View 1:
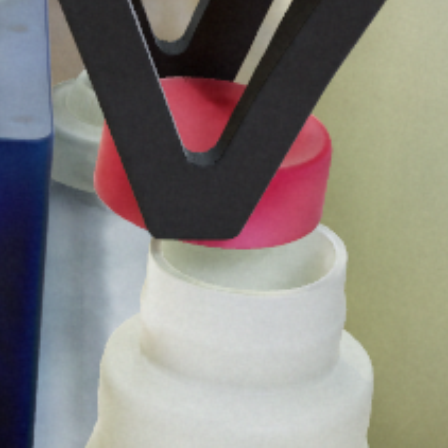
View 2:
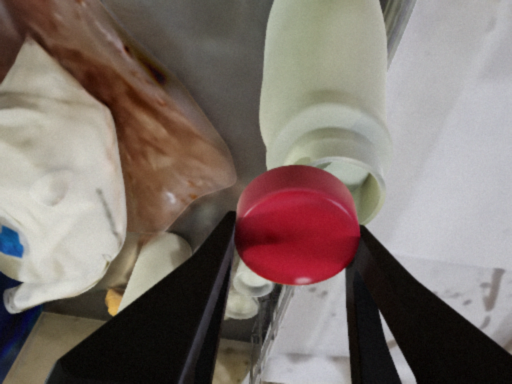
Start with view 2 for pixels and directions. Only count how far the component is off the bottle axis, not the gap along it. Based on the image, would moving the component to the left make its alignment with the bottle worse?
Yes
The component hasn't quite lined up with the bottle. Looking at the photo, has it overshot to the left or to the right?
It has overshot to the left.
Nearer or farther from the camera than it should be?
farther
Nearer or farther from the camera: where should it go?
nearer
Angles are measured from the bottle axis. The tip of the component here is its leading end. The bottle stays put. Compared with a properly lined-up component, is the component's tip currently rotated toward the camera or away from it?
The tip is rotated 5° away from the camera.
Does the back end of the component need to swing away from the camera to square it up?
Yes
